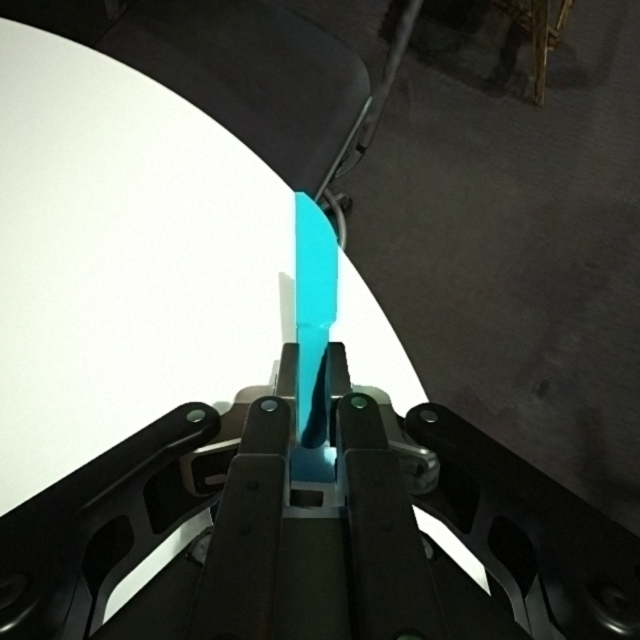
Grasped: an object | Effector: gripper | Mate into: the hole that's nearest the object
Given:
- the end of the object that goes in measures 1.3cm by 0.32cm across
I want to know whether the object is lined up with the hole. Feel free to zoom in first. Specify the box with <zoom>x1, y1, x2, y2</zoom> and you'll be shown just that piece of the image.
<zoom>220, 320, 420, 520</zoom>
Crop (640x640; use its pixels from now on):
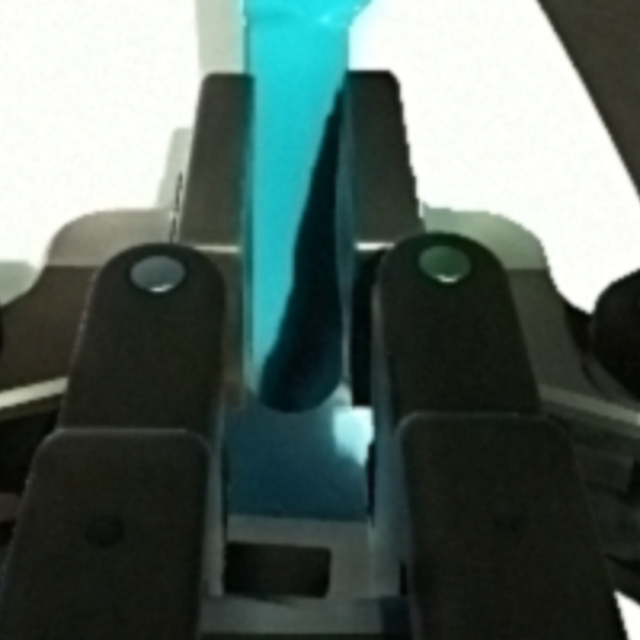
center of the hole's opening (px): [264, 568]
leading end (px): [293, 407]
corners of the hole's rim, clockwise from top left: [204, 539], [332, 547], [328, 598], [193, 589]
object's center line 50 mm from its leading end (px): [296, 55]
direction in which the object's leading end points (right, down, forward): [-0.01, 0.97, 0.26]
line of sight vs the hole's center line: 44 degrees
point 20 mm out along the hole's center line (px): [263, 454]
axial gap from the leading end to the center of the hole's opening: 27 mm
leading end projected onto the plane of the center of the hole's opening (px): [293, 564]

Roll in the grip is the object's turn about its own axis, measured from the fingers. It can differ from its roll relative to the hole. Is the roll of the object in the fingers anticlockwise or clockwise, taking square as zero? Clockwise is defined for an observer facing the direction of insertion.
anticlockwise

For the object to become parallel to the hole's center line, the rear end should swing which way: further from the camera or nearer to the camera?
nearer

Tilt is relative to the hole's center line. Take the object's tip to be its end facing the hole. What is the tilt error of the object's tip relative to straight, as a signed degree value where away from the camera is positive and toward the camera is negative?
-4°

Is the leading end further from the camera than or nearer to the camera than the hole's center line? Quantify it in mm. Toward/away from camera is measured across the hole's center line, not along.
further, 1 mm

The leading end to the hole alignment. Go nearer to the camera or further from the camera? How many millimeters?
nearer, 1 mm

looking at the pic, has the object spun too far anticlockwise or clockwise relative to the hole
anticlockwise
